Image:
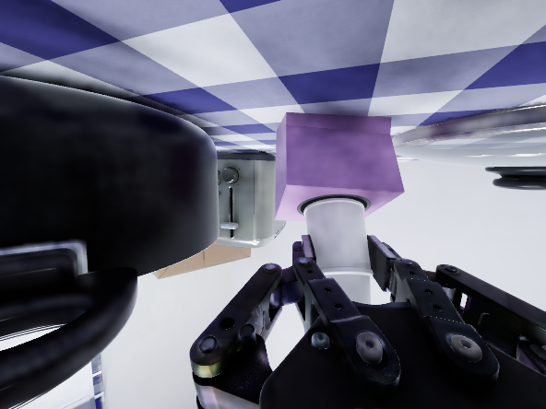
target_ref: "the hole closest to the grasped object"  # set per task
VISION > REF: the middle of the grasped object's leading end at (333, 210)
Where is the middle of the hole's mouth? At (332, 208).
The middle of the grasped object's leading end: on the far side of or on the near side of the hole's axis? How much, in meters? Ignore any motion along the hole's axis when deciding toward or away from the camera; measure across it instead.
Can't tell exactly from this view: somewhere between 0.011 m to the near side and 0.000 m. A closer look or another angle would help.
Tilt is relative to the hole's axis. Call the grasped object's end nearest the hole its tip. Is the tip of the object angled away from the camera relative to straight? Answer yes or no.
yes
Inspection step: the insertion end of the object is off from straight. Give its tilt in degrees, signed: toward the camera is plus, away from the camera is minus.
-3°
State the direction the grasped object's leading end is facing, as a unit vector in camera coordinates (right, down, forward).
[0.01, -0.89, 0.45]
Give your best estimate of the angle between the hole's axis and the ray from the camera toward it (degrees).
70 degrees
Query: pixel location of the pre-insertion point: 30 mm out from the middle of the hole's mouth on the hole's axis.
(336, 245)
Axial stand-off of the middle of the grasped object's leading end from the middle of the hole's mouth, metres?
0.003 m
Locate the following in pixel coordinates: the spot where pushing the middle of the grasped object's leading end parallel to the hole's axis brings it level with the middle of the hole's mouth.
(332, 206)
